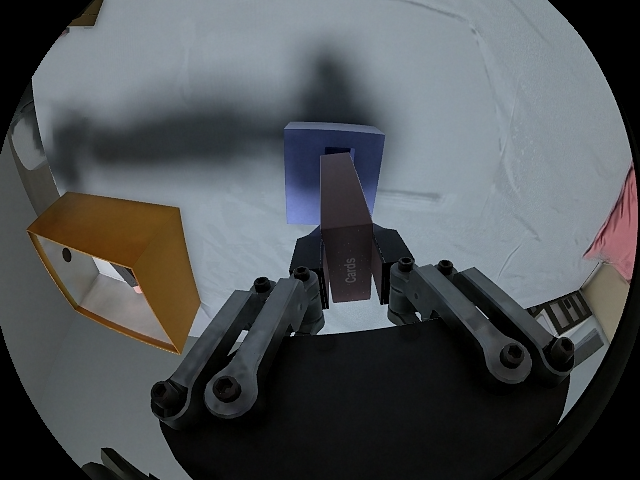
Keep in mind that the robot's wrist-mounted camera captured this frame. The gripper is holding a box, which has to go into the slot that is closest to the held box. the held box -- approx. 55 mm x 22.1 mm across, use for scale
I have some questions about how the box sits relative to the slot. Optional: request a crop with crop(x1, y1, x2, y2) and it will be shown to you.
crop(220, 70, 420, 270)
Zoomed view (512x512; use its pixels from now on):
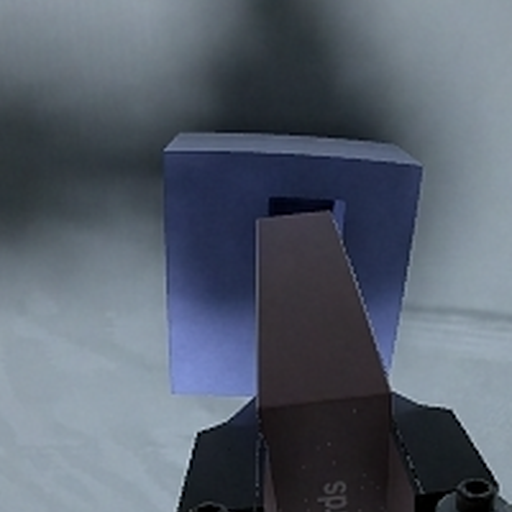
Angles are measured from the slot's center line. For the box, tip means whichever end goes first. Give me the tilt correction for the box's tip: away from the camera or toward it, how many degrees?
Away from the camera, 3°
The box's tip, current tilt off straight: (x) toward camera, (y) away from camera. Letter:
x
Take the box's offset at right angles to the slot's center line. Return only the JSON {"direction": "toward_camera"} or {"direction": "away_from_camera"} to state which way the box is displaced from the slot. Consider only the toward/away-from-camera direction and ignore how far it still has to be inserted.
{"direction": "toward_camera"}
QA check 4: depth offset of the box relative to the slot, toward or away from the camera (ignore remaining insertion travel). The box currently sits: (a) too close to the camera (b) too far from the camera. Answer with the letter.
a
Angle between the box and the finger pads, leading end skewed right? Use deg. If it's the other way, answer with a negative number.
0
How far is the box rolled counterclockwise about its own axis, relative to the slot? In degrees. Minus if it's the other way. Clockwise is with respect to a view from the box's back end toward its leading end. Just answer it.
10
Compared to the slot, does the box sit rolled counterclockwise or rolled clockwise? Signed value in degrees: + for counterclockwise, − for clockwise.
10
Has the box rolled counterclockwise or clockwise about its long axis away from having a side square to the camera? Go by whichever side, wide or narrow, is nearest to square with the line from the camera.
clockwise
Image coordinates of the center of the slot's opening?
(301, 278)
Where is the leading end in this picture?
(302, 296)
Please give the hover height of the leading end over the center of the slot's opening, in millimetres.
26 mm
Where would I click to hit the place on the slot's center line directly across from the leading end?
(306, 309)
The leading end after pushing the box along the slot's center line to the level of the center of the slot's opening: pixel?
(297, 266)
